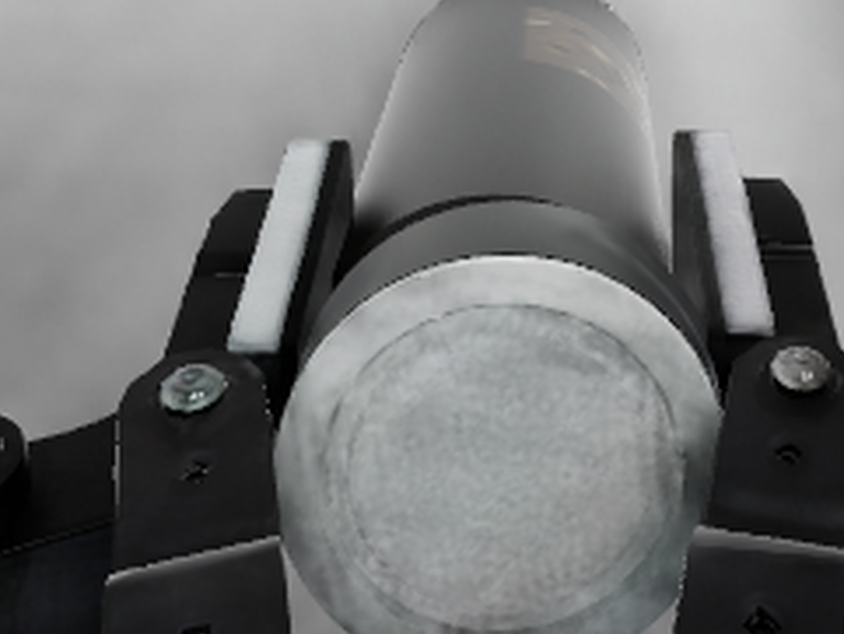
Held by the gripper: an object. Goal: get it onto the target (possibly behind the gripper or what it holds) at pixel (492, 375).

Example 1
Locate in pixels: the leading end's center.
(508, 400)

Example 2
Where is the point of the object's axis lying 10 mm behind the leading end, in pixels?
(502, 457)

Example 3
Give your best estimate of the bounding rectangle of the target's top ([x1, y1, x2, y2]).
[301, 195, 681, 548]

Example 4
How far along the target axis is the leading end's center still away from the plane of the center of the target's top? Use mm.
13 mm

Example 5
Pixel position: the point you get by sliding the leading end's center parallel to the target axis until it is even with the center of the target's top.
(514, 334)

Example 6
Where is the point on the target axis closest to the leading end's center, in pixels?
(484, 443)

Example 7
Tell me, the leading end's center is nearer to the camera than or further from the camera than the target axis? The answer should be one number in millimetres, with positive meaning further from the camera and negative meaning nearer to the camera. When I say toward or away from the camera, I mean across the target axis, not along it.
-5

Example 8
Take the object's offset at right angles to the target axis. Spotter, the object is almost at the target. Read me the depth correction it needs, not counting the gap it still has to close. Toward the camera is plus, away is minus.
-5 mm

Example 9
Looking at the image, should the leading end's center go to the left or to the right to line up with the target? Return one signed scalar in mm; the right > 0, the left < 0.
-2

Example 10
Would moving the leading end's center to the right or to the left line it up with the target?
Left

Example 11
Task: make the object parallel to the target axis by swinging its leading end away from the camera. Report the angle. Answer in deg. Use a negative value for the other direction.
-1
